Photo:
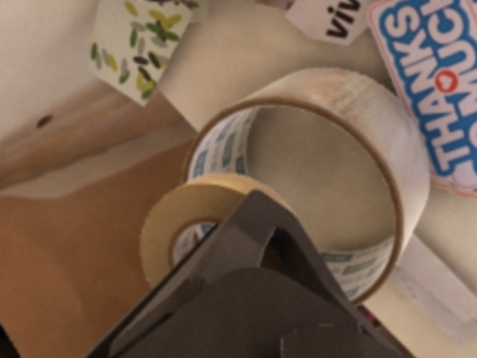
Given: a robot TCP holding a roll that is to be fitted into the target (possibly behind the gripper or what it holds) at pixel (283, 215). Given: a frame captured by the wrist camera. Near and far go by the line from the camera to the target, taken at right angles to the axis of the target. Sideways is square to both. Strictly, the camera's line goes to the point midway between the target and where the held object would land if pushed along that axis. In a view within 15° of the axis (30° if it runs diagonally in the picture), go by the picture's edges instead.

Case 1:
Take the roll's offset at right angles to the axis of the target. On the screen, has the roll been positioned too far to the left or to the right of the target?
It has been positioned too far to the left.
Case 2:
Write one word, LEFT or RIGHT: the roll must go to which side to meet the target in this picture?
RIGHT
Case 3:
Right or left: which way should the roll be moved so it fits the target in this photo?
right
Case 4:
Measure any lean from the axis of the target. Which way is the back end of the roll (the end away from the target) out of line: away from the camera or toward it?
Toward it
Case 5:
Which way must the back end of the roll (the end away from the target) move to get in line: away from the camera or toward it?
Away from the camera
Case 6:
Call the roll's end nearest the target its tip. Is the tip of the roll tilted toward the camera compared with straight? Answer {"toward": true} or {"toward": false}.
{"toward": false}
